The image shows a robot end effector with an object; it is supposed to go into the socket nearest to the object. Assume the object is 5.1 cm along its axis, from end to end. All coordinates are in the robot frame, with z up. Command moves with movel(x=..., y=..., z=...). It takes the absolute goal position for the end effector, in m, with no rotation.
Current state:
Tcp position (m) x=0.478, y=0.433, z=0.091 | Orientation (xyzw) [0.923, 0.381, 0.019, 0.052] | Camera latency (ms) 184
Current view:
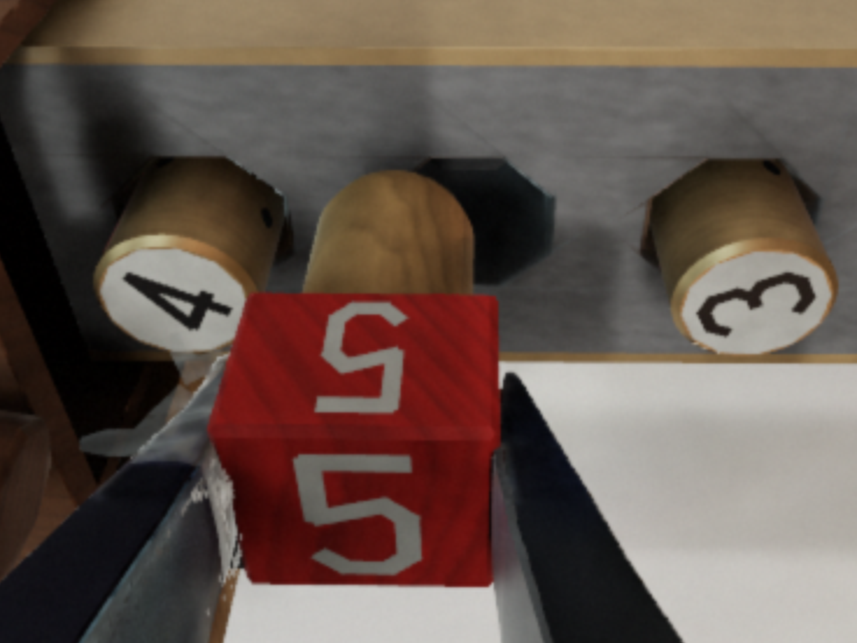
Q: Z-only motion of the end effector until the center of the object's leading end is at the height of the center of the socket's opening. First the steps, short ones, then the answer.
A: Now at x=0.478, y=0.433, z=0.091
Move by x=0.000, y=0.000, z=-0.007
x: 0.478 + 0.000 = 0.478
y: 0.433 + 0.000 = 0.433
z: 0.091 - 0.007 = 0.084
Answer: movel(x=0.478, y=0.433, z=0.084)
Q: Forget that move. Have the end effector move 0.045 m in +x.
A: movel(x=0.523, y=0.433, z=0.091)
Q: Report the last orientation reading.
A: [0.923, 0.381, 0.019, 0.052]
